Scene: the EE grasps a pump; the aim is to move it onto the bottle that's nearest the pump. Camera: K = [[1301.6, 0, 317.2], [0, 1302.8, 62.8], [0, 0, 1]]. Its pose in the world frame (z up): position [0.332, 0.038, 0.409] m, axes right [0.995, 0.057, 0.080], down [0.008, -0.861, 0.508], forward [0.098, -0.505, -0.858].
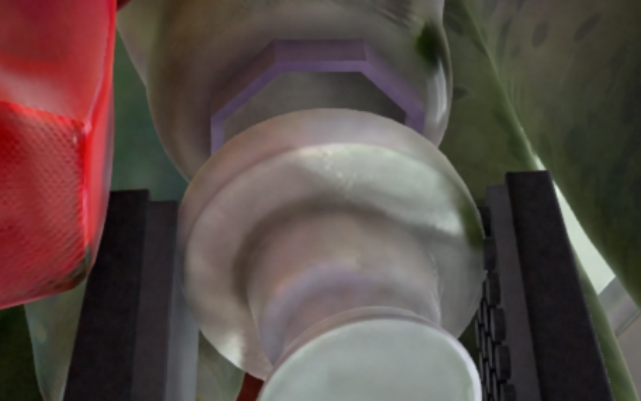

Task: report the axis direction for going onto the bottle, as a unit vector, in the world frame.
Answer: [0.00, 0.00, -1.00]
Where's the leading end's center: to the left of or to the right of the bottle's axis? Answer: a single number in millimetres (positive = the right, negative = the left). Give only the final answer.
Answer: -0.5
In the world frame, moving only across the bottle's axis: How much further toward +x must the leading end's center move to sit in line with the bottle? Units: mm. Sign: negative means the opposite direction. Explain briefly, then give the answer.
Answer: Move to the right ≈ 0.5 mm, along [0.99, 0.17, 0.00]
Move away from the viewer ≈ 1.6 mm, along [0.17, -0.99, 0.00]
x: 0.5 × 0.99 + 1.6 × 0.17 = 0.8 mm
Answer: 0.8
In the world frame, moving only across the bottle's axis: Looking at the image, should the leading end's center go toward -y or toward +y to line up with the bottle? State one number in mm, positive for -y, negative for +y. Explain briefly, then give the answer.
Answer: Move to the right ≈ 0.5 mm, along [0.99, 0.17, 0.00]
Move away from the viewer ≈ 1.6 mm, along [0.17, -0.99, 0.00]
y: 0.5 × 0.17 + 1.6 × -0.99 = -1.5 mm
Answer: 1.5
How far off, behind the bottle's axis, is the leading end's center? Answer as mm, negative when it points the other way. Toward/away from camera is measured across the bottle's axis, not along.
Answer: -1.6
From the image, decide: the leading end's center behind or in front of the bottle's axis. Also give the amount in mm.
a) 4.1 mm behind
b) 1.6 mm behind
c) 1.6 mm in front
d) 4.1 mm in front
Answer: c
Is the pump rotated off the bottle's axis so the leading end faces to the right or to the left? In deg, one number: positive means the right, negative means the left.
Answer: 0
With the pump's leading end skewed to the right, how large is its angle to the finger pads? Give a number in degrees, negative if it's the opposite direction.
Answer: -4
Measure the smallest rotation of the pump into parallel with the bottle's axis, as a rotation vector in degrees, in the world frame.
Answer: [2, 0, 0]
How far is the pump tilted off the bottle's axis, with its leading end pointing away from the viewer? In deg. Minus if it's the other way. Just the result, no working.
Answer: 2
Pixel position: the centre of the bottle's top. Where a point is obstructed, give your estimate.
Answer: (318, 152)
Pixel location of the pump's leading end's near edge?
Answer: (306, 105)
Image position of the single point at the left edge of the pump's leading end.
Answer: (176, 254)
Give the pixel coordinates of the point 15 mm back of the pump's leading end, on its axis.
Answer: (337, 326)
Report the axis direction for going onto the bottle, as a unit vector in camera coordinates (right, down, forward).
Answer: [-0.08, -0.51, 0.86]
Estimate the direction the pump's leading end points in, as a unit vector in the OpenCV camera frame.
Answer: [-0.08, -0.47, 0.88]
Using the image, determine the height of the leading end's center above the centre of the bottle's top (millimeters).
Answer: 17.0
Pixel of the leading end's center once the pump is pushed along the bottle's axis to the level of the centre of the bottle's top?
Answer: (311, 142)
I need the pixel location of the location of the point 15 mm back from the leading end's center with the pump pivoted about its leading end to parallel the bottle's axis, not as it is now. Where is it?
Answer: (337, 331)
